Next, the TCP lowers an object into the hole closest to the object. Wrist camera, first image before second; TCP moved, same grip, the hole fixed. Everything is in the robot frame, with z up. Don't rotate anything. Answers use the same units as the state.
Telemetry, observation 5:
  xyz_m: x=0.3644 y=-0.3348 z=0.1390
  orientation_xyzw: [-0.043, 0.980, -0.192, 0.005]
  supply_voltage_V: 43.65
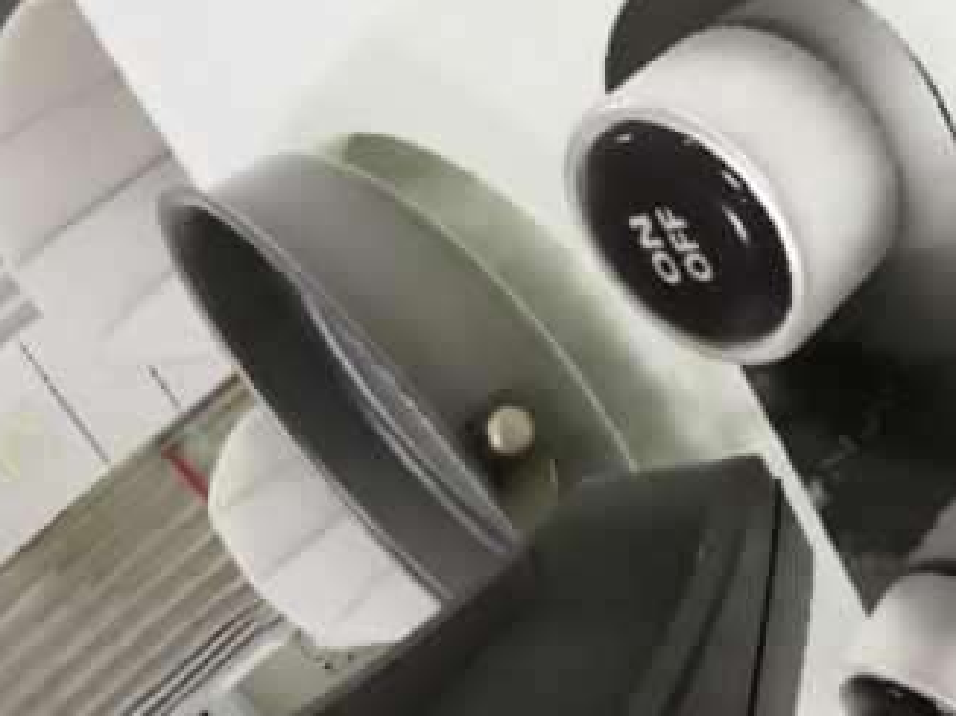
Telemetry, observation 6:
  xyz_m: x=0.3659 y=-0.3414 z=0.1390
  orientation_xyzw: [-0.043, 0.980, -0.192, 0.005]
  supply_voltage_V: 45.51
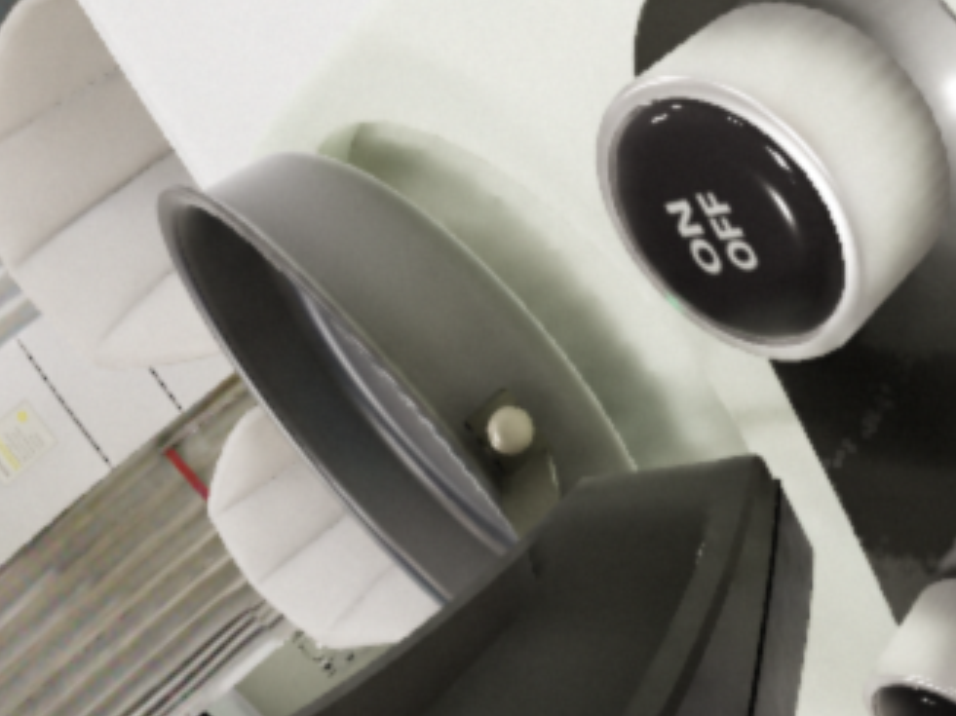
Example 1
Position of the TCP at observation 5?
x=0.3644 y=-0.3348 z=0.1390
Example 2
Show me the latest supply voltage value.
45.51 V
